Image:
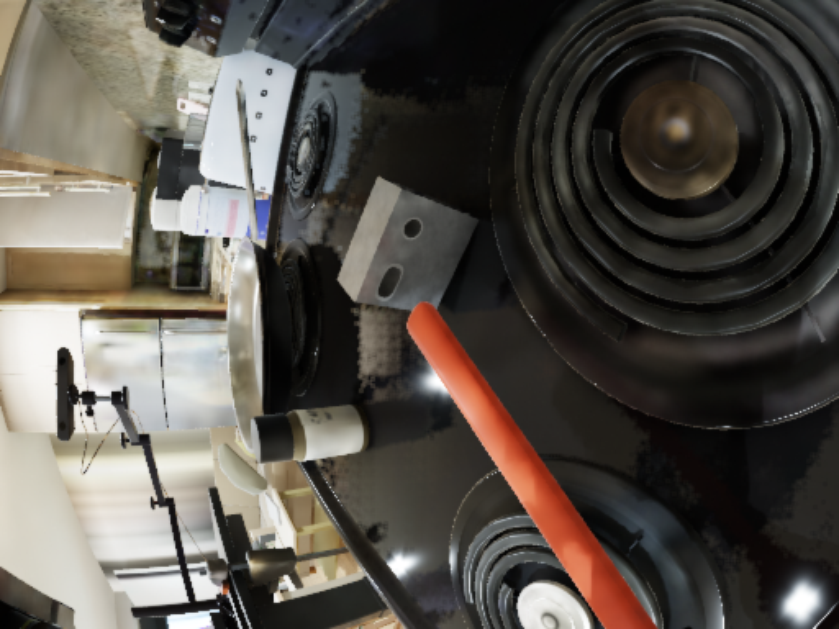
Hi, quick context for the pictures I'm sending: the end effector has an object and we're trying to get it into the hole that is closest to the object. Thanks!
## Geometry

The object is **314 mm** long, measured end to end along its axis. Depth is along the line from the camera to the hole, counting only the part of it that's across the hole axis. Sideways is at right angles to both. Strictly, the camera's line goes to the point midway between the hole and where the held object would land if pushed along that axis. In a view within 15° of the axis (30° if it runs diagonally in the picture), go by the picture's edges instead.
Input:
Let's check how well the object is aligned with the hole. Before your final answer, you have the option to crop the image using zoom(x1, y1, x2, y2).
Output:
zoom(320, 210, 520, 410)
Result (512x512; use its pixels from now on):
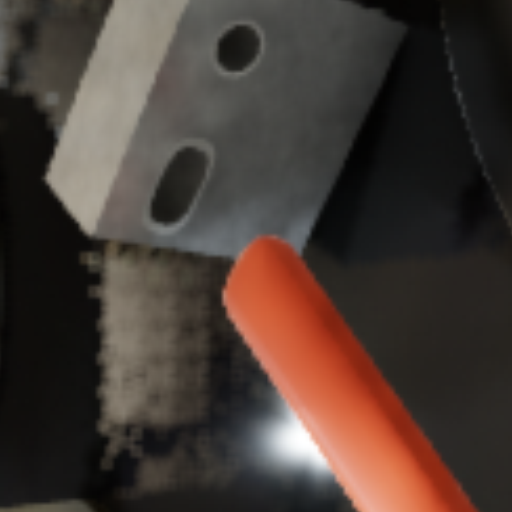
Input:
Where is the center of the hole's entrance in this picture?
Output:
(178, 186)
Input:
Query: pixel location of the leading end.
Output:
(246, 260)
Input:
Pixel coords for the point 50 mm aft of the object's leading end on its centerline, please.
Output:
(385, 464)
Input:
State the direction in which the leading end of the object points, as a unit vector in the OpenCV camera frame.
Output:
[-0.42, -0.61, 0.67]
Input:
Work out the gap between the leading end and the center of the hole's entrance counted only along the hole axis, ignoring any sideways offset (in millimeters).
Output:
31 mm
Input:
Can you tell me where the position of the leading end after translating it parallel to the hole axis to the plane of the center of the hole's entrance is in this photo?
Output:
(171, 184)
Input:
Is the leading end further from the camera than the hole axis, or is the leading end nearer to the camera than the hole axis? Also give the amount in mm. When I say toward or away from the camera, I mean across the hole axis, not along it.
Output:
nearer, 2 mm
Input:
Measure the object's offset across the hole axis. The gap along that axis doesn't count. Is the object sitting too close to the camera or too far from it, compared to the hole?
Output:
Too close
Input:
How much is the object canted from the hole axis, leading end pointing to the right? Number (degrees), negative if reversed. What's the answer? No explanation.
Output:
8
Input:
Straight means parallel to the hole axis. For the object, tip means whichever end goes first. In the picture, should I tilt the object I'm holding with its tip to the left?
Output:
Yes
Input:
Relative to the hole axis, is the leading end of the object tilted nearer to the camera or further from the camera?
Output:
nearer
